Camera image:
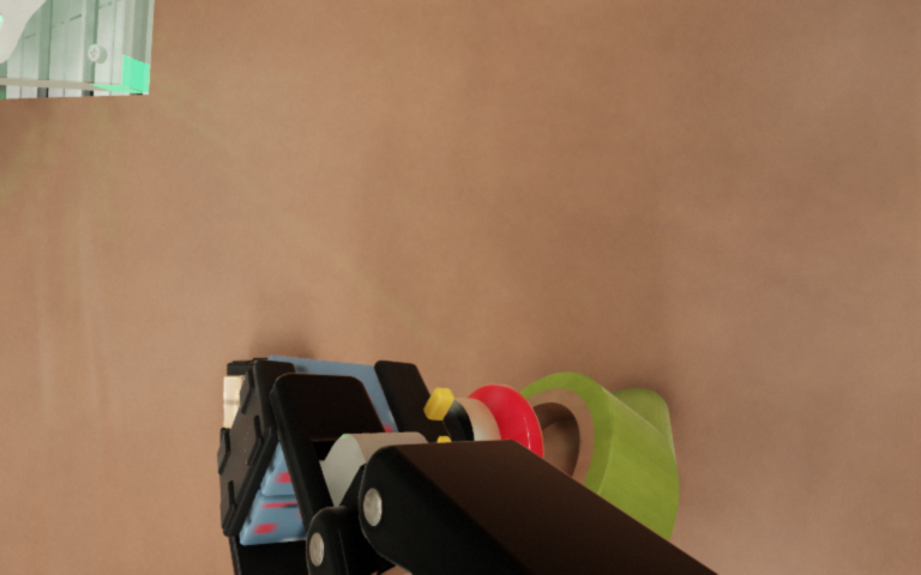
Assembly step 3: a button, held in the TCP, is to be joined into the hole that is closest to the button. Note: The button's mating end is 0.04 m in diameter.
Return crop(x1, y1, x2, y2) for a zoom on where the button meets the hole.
crop(170, 45, 700, 575)
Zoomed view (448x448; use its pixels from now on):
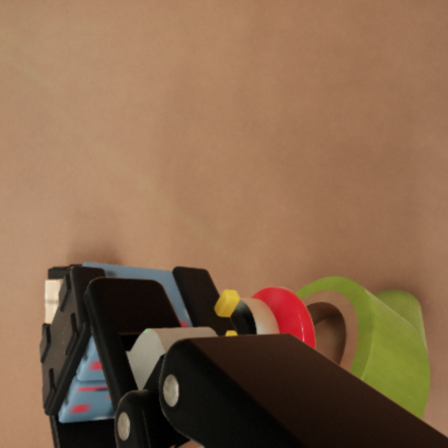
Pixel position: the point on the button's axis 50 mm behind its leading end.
[160, 340]
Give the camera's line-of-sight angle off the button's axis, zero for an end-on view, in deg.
50°
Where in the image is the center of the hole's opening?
[302, 353]
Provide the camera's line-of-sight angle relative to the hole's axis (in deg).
55°
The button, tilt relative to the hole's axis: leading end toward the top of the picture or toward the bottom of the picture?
Up
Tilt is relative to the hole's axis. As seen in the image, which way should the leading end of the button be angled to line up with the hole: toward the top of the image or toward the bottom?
bottom
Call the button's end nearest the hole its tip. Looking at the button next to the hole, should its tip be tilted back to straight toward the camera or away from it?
Its tip should be tilted back toward the camera.
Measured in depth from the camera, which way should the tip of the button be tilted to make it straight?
Toward the camera
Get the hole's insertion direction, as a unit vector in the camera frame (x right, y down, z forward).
[0.75, 0.57, 0.33]
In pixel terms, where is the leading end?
[283, 341]
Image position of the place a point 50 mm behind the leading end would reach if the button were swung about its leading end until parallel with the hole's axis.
[176, 272]
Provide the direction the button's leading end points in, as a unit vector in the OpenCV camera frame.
[0.82, 0.17, 0.55]
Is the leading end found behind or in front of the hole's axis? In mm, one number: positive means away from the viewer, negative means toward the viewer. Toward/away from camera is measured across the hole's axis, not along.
1
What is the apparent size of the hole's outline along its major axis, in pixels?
118 px
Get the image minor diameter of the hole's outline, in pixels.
70 px
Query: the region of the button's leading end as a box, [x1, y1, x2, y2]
[254, 290, 318, 395]
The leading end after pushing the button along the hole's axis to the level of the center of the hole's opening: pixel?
[301, 352]
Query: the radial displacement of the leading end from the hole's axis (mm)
1 mm
